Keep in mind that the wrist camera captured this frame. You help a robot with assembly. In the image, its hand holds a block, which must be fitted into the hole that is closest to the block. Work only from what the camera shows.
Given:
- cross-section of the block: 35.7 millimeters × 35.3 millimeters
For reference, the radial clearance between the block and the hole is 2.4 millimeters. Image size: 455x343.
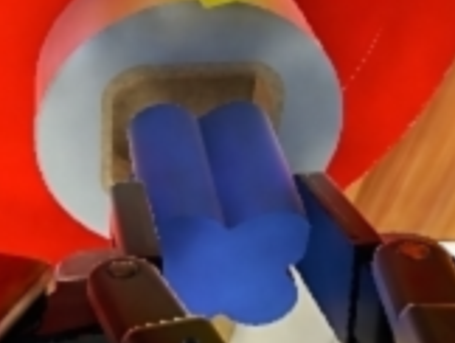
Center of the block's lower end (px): (195, 159)
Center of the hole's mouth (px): (189, 140)
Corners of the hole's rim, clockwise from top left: (113, 74), (278, 70), (256, 197), (109, 202)
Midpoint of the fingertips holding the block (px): (215, 213)
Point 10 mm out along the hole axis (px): (196, 164)
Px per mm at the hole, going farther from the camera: 3.1
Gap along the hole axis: 3.4 mm
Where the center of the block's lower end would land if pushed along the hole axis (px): (193, 151)
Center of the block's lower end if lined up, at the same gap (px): (191, 148)
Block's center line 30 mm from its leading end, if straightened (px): (217, 241)
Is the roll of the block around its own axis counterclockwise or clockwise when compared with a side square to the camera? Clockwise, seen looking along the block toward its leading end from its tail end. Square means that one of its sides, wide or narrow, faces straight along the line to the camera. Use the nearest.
Clockwise
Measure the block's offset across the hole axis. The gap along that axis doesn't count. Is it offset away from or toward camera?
Away
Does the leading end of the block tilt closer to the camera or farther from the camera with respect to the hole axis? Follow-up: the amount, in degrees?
Closer, 1 degree
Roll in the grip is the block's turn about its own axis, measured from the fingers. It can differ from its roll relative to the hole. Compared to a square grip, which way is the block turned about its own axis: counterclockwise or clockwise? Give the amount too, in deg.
Clockwise, 2 degrees
